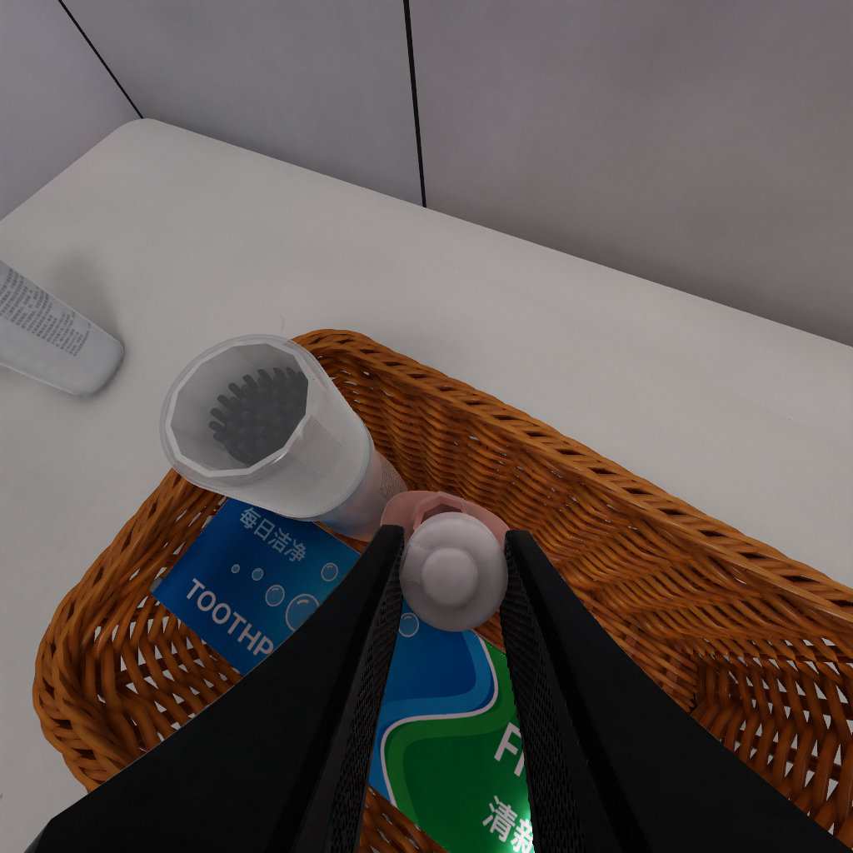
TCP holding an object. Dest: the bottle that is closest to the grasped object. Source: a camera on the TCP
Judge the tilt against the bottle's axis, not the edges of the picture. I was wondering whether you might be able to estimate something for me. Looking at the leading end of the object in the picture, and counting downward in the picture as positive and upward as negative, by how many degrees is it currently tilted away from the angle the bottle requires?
-14.2°

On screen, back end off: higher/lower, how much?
Lower, 14.2°

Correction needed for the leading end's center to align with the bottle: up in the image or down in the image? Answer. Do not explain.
up
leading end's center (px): (452, 559)
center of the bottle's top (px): (442, 525)
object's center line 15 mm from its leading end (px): (453, 575)
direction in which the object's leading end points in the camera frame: [0.07, 0.13, 0.99]
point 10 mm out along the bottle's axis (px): (440, 521)

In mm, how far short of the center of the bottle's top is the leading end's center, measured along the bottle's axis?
Unclear when looking along the axis: probably 0 to 9 mm. A side view would settle it.
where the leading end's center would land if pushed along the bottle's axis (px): (453, 559)
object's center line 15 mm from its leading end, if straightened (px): (451, 558)
